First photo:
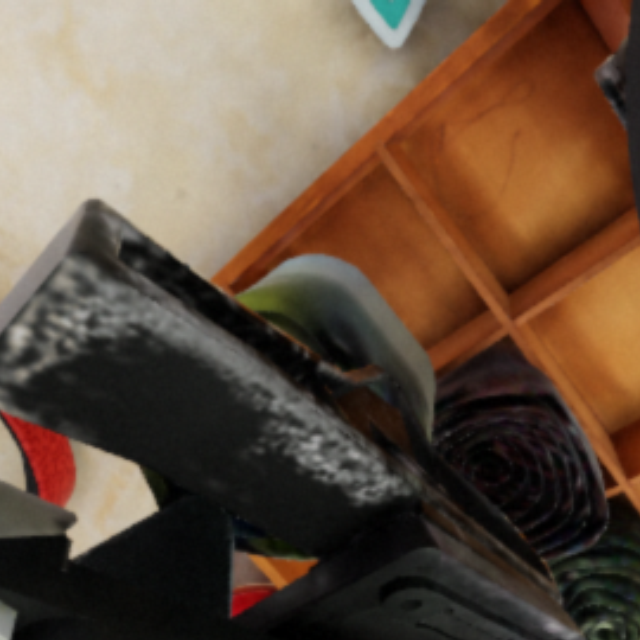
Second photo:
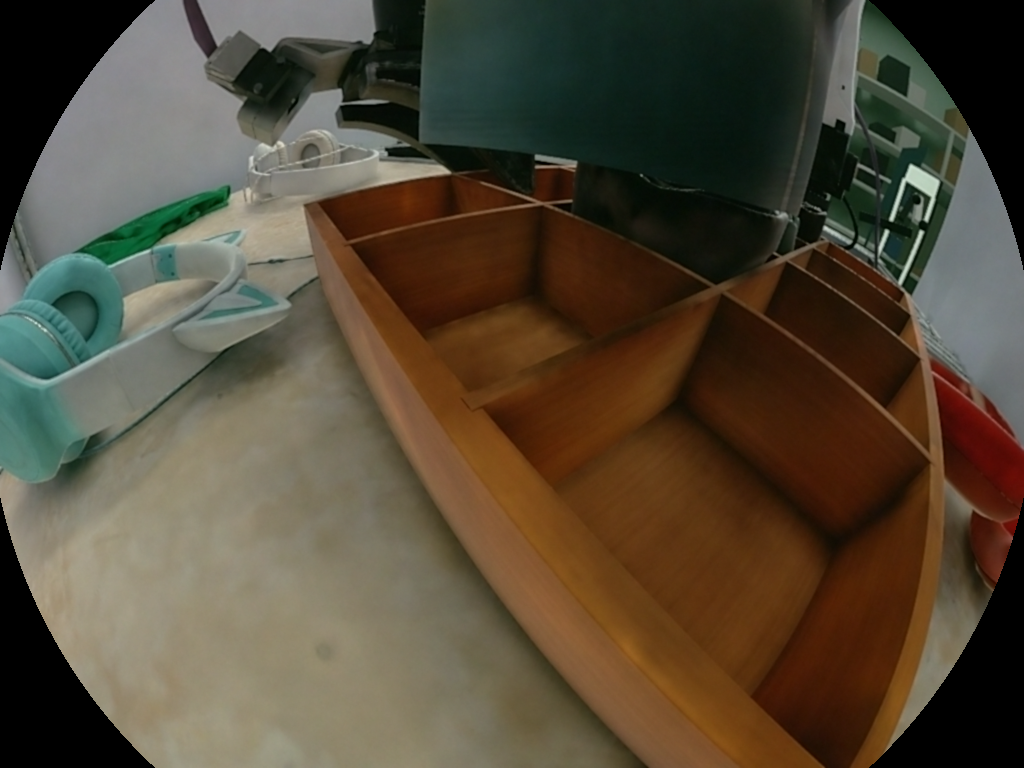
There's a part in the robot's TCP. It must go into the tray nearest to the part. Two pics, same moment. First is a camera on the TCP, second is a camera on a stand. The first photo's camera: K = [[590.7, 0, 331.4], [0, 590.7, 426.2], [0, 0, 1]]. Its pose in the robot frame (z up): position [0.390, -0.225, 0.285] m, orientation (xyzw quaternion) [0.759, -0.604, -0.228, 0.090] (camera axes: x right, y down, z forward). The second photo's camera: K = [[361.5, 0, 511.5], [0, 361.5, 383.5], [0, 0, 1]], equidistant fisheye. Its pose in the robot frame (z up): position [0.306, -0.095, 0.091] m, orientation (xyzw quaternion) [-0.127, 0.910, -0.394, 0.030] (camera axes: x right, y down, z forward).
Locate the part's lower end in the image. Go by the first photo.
(314, 376)
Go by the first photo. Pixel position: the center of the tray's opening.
(359, 305)
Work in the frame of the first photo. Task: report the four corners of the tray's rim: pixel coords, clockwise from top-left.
(227, 285), (375, 149), (503, 326), (347, 431)
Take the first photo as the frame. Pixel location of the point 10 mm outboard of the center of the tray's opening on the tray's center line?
(355, 310)
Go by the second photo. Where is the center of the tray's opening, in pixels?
(523, 254)
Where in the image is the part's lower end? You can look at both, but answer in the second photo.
(619, 160)
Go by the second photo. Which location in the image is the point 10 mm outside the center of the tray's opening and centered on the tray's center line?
(525, 222)
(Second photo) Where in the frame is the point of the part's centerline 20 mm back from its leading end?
(632, 80)
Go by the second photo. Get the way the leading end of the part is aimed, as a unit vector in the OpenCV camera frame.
[-0.09, 0.76, 0.64]
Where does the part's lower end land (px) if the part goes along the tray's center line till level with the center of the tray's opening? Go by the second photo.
(598, 279)
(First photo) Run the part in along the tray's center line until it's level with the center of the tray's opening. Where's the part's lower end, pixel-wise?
(333, 351)
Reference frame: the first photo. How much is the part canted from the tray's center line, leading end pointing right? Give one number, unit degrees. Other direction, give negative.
-3
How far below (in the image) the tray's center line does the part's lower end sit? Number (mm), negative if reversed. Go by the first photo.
+20.5
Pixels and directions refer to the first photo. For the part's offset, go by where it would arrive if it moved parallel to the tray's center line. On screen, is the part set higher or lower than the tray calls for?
lower
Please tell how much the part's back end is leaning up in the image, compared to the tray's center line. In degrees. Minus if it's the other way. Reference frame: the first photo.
-2
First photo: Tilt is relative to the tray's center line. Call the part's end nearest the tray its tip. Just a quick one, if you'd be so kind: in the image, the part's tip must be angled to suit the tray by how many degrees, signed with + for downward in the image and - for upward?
+2°
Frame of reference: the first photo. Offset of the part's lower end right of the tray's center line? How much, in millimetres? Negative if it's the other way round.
-11.0
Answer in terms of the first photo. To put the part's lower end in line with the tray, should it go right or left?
right
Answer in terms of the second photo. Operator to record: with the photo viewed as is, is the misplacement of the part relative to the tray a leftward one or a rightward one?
Rightward
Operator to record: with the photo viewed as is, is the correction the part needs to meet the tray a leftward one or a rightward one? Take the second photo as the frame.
Leftward
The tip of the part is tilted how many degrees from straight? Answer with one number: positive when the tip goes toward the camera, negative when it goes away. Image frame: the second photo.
+4°
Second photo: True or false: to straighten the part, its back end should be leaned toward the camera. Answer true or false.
true
